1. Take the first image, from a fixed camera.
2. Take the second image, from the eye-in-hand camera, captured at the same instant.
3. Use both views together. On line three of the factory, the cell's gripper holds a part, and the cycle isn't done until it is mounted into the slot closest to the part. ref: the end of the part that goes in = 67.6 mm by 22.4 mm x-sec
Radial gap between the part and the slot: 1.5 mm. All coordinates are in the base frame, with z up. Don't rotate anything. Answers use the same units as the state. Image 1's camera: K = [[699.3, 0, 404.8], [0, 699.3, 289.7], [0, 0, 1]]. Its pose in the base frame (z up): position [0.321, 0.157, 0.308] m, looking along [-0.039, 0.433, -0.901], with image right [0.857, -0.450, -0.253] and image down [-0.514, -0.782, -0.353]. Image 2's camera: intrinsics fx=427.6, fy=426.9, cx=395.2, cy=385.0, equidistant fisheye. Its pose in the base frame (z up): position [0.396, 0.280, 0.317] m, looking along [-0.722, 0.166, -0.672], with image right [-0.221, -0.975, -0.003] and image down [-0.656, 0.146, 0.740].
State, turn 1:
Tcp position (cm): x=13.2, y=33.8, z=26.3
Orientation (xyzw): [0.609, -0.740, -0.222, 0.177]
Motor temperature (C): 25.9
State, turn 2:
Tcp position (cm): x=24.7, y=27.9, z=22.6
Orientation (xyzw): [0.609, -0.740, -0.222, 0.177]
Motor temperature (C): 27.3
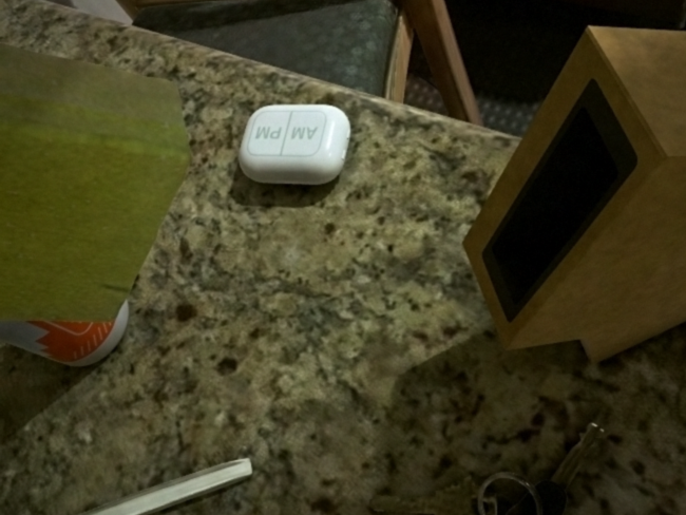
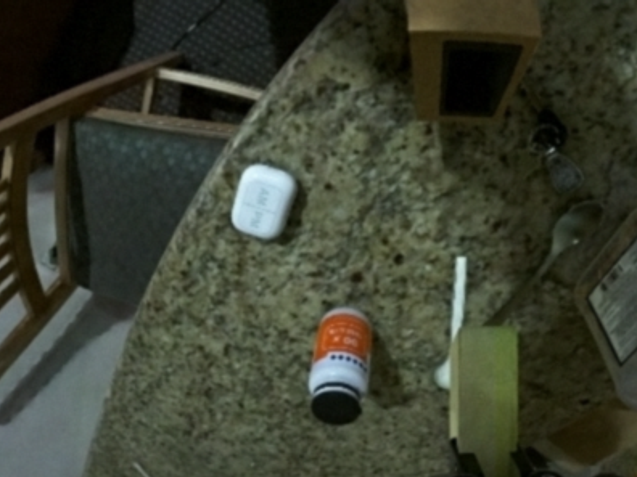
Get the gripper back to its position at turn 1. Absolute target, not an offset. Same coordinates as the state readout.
x=13.2, y=33.8, z=26.3
